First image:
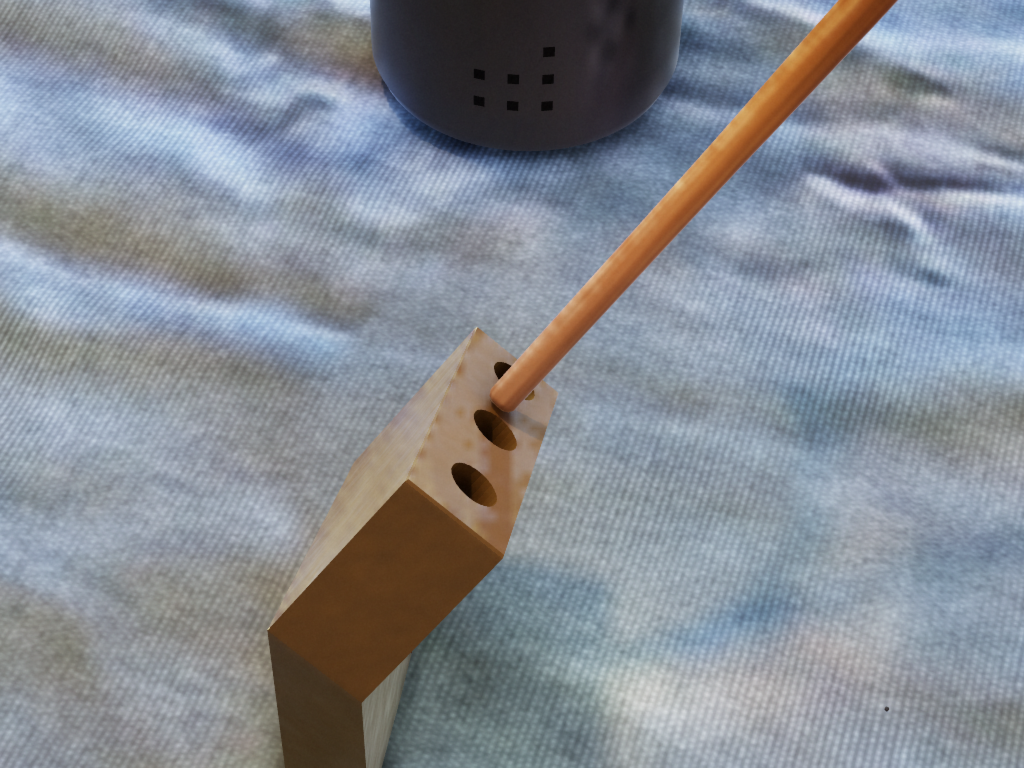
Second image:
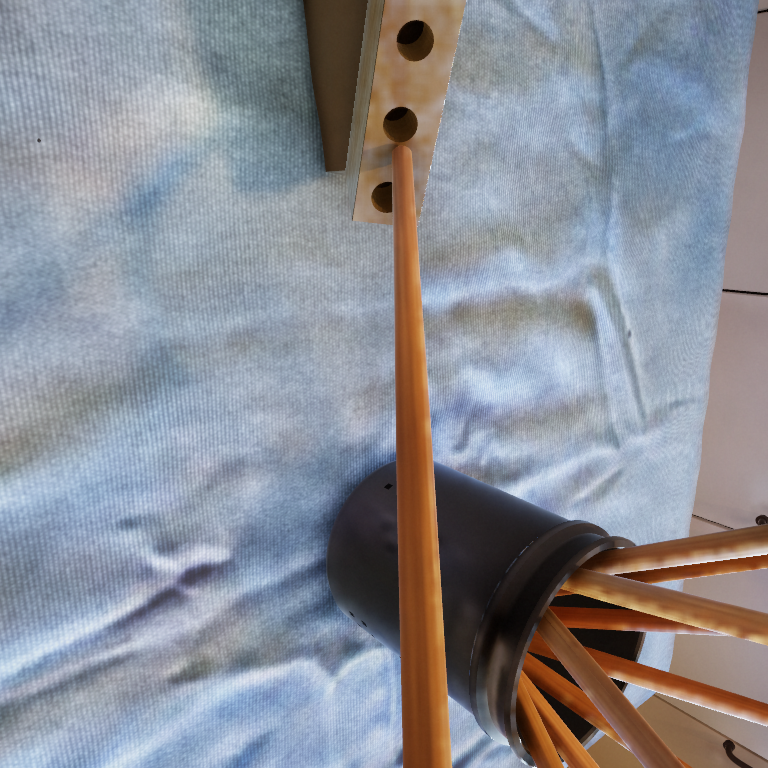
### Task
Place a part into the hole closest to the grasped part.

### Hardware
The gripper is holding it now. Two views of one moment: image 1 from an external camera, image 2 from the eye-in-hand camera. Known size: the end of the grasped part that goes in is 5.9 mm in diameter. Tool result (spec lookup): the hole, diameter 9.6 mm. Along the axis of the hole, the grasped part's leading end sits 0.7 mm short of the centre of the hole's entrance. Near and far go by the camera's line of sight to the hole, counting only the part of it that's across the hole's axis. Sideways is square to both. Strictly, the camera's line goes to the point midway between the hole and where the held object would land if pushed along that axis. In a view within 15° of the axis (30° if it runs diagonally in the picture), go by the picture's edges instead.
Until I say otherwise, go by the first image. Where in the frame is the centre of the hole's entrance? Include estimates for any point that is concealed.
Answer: [495, 430]
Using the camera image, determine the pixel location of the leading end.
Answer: [497, 405]
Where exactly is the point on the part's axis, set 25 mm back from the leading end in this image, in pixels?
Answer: [591, 302]
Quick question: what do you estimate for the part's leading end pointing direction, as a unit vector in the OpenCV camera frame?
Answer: [-0.67, 0.73, 0.15]
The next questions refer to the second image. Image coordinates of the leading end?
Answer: [401, 151]
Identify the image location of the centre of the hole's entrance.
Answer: [400, 124]
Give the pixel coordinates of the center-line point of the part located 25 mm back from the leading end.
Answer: [404, 210]
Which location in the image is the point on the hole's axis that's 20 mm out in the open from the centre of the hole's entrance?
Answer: [409, 151]
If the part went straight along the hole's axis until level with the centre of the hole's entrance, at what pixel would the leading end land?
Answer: [401, 150]
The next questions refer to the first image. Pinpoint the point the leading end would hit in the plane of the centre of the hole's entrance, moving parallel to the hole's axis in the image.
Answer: [495, 407]
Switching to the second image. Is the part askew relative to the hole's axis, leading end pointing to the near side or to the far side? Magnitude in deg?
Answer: near side, 13°
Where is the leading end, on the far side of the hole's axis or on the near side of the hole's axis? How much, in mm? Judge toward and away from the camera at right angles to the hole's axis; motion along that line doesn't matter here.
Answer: far side, 6.9 mm
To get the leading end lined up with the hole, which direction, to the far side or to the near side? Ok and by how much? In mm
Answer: near side, 6.9 mm
